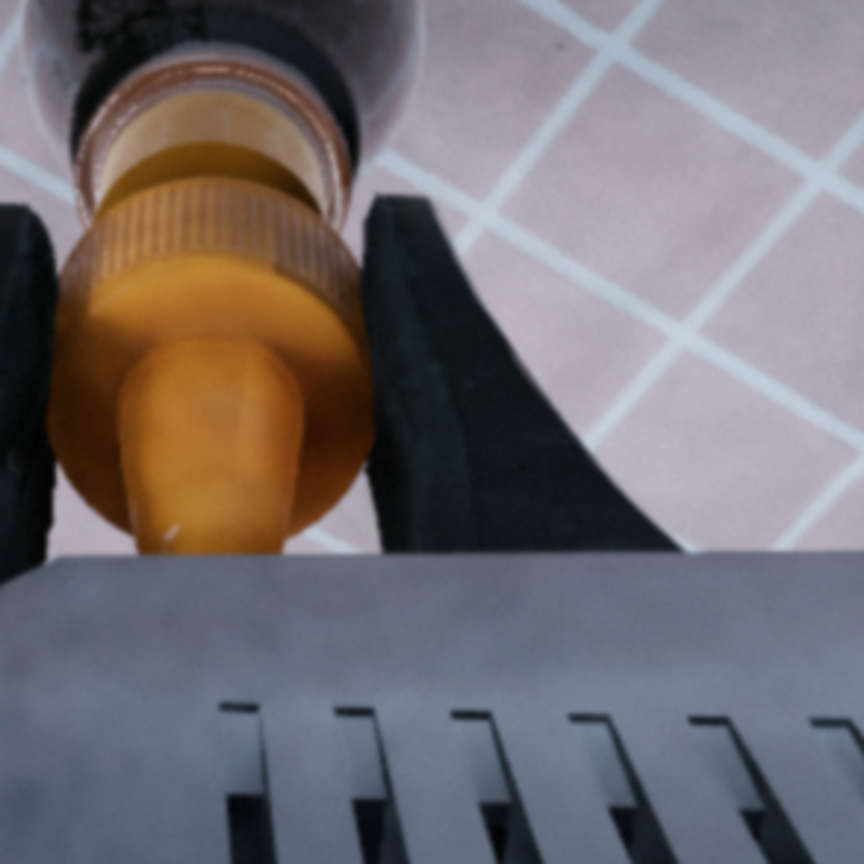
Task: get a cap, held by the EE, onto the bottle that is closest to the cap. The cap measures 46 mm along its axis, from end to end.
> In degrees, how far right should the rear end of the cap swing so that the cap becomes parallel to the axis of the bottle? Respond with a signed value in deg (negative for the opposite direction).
-1

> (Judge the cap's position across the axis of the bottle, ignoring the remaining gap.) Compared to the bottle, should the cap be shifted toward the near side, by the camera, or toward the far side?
Toward the near side, 1.5 mm.

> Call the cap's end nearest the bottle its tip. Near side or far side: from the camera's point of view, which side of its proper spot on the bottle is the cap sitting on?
Far side

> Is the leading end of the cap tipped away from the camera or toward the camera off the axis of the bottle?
Away

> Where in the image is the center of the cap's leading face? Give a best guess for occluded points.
x=210, y=327

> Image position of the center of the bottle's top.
x=208, y=254

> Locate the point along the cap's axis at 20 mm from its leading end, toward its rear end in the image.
x=208, y=416

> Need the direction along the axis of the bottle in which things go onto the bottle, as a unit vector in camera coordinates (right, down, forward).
[0.09, -0.44, 0.89]

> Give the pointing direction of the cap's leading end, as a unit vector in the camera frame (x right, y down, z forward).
[0.08, -0.37, 0.92]

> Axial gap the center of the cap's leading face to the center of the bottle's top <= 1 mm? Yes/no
No

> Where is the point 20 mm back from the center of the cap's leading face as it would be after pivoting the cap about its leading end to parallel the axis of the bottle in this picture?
x=204, y=430

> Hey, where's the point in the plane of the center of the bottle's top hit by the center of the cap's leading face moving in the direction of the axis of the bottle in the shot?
x=213, y=267
